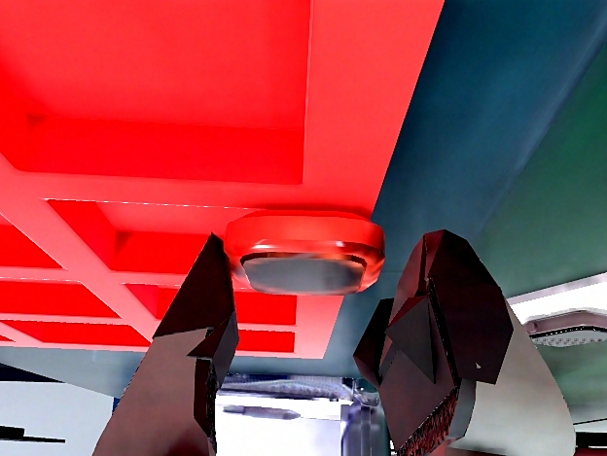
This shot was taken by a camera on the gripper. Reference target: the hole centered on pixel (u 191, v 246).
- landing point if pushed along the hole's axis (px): (305, 231)
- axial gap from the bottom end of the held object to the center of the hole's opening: 1 mm
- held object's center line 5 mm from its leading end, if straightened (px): (304, 258)

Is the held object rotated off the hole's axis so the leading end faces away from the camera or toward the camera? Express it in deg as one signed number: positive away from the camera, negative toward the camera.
-1

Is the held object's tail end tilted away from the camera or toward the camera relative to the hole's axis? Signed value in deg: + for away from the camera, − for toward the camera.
1
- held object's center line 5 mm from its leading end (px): (304, 258)
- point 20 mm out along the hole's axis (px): (183, 329)
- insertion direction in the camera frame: [0.03, -0.94, 0.33]
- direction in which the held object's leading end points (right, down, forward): [0.03, -0.95, 0.31]

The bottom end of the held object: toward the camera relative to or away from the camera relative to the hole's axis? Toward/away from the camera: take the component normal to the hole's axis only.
toward

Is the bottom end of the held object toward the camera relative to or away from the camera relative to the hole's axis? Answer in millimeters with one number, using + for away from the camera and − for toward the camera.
-15

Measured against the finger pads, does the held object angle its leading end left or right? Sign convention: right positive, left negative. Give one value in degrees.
0
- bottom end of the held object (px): (305, 236)
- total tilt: 1 deg
